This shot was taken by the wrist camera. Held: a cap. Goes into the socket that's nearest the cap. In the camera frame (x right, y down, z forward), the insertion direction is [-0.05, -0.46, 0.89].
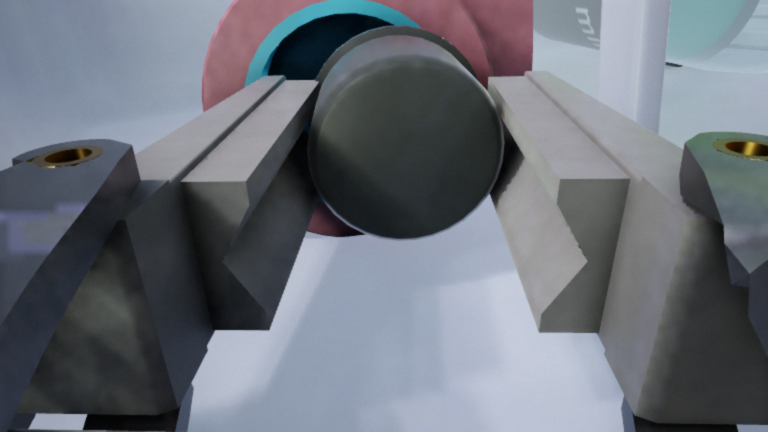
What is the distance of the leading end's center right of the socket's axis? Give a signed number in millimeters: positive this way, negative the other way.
+10.0
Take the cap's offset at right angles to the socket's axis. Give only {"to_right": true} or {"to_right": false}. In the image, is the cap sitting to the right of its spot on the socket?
{"to_right": true}
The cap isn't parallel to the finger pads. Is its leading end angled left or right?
Left
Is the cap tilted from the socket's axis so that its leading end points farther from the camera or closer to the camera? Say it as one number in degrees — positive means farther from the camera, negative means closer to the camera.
0
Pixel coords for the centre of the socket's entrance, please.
[350, 112]
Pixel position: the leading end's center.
[396, 116]
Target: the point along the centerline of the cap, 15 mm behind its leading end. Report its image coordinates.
[402, 139]
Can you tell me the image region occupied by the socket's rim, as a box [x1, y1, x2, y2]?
[256, 13, 443, 196]
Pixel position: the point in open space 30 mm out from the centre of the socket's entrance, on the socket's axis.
[349, 160]
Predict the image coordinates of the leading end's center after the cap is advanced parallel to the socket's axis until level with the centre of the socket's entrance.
[394, 110]
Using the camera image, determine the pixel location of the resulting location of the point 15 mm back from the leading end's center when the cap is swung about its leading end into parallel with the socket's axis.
[401, 139]
